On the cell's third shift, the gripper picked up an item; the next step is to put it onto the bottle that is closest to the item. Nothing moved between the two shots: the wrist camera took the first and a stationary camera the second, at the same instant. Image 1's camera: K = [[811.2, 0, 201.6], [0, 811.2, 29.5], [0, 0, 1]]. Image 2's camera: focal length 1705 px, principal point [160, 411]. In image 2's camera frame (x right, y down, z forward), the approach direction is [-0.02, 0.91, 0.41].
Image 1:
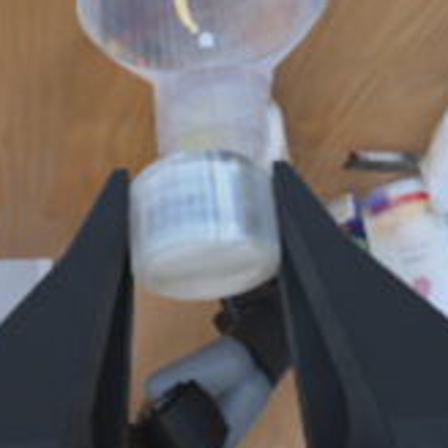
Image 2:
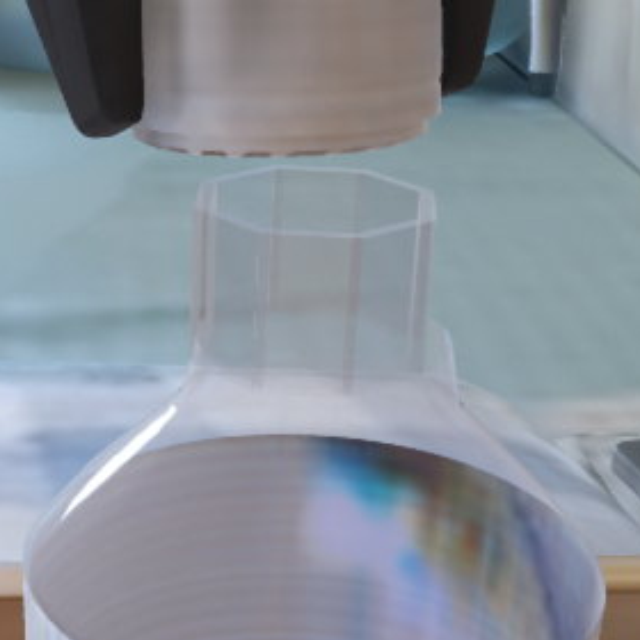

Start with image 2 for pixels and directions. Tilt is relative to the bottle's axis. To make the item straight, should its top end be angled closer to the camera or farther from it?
It should be angled closer to the camera.

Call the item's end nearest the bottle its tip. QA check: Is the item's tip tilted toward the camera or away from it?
The tip is tilted 7° toward the camera.

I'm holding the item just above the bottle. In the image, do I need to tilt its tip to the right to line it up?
No

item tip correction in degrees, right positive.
-3

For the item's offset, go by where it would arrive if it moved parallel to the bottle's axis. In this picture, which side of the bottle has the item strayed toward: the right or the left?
It has strayed toward the left.

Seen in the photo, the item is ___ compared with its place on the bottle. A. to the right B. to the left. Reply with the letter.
B

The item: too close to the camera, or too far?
Too close

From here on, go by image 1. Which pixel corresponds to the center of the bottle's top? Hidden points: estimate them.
[216, 150]

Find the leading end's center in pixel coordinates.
[199, 183]

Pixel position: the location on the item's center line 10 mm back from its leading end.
[203, 227]

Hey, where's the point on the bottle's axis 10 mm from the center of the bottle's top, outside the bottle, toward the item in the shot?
[221, 195]

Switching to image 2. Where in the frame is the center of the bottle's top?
[315, 199]

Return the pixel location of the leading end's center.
[279, 136]

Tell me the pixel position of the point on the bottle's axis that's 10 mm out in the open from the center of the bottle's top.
[321, 95]

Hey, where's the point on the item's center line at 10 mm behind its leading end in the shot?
[278, 25]

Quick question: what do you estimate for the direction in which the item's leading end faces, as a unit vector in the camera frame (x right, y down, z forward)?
[0.03, 0.95, 0.30]

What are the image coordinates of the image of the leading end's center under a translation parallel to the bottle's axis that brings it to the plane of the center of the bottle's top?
[276, 204]

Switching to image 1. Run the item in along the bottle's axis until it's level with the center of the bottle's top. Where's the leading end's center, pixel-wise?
[196, 154]
